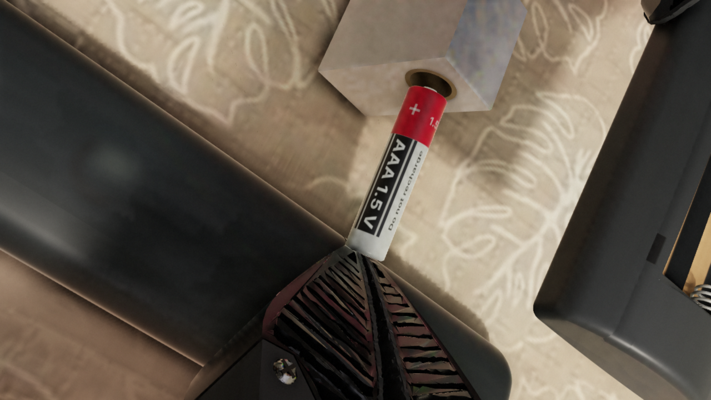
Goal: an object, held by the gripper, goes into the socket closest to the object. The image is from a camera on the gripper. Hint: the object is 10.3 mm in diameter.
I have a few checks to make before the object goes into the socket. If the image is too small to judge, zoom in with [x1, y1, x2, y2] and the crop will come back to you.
[320, 30, 570, 280]
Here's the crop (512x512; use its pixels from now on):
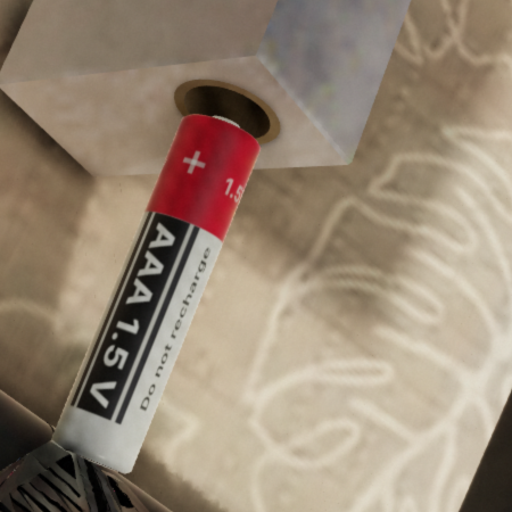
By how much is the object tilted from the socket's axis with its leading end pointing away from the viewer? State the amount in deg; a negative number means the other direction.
-14
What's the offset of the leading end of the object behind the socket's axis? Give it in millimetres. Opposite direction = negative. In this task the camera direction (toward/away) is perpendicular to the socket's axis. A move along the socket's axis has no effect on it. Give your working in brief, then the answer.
Leading end at [225, 122], socket at [226, 113]
Gap along the axis ≈ 3.3 mm
Pushed straight in, it lands at [234, 99]
Its miss has a component of 15.2 px toward the viewer
Scale that way ≈ 4.03 px/mm
Offset = 15.2 / 4.03 = 3.8 mm
Answer: -3.8
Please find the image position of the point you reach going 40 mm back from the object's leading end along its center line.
[102, 426]
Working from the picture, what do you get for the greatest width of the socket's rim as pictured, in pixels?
91 px
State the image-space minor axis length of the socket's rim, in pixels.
45 px
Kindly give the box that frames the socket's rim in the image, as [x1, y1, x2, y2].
[184, 85, 270, 139]
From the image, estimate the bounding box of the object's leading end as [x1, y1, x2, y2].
[187, 103, 264, 140]
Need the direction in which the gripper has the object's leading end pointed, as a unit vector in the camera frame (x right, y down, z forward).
[0.38, -0.92, 0.08]
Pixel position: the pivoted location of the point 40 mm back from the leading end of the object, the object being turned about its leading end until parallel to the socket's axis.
[108, 414]
